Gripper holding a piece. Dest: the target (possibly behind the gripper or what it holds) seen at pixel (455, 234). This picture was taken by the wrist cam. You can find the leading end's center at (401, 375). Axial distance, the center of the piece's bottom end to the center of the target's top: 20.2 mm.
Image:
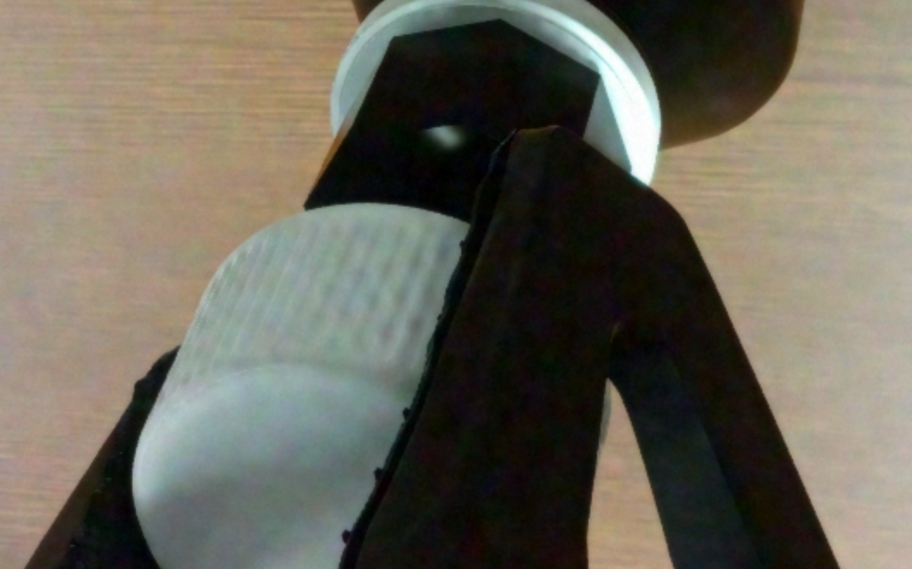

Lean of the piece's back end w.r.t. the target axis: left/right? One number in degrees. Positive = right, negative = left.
0
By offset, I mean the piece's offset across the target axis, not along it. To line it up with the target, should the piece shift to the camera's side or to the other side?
the other side
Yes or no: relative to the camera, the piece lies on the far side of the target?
No
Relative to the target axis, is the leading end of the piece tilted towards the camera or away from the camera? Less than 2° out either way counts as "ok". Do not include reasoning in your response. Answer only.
ok
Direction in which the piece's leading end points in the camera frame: [0.17, -0.52, 0.84]
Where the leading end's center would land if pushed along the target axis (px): (461, 208)
